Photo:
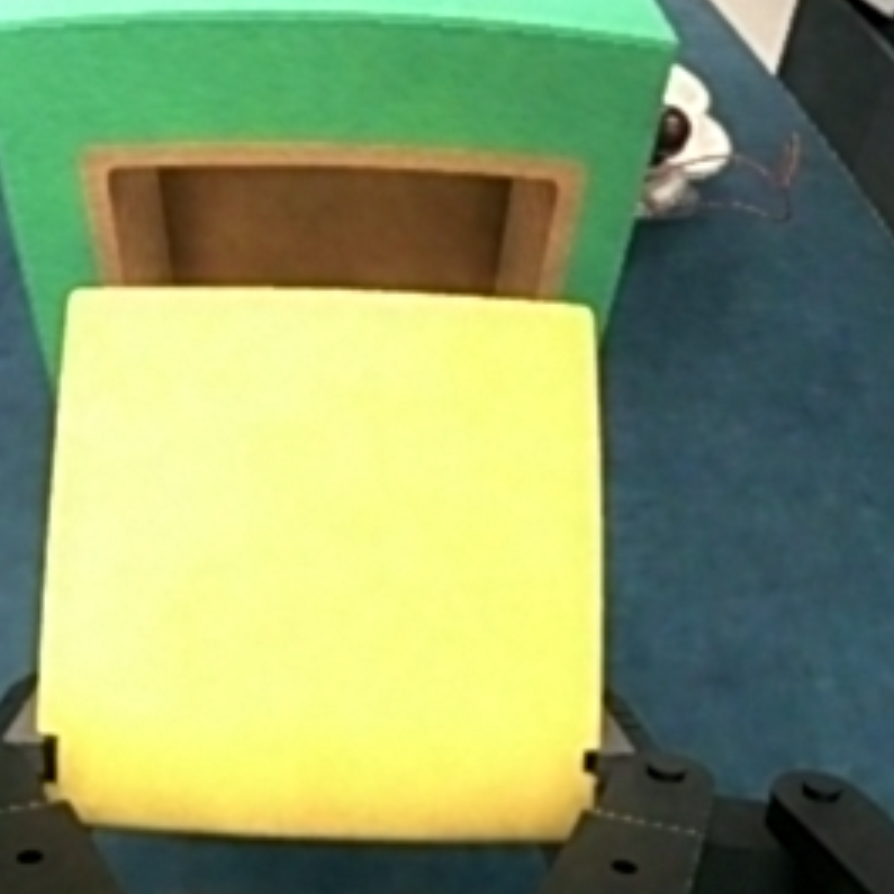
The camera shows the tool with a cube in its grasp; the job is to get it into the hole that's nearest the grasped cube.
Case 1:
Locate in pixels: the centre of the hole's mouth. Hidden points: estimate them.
(328, 337)
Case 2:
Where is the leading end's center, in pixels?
(325, 380)
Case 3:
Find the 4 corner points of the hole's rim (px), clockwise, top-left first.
(104, 164), (562, 179), (497, 475), (153, 461)
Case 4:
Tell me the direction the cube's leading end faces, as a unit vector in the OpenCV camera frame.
[0.03, -0.99, 0.16]
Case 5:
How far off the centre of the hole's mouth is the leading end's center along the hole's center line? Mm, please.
16.1 mm
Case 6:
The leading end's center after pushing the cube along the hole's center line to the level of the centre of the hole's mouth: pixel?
(328, 316)
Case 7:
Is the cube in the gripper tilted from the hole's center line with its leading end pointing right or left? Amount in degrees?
Left, 1°
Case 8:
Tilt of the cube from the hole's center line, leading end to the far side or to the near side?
Near side
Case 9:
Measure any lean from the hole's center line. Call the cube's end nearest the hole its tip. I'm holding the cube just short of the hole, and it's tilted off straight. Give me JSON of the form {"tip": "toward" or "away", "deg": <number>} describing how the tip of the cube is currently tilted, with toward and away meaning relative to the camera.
{"tip": "toward", "deg": 25}
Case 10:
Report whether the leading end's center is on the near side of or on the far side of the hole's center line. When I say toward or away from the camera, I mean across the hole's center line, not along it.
Near side
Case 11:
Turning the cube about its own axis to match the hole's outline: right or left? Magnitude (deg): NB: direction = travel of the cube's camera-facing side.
Left, 1°
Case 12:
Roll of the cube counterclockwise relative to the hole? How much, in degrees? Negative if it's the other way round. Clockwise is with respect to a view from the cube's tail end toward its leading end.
-1
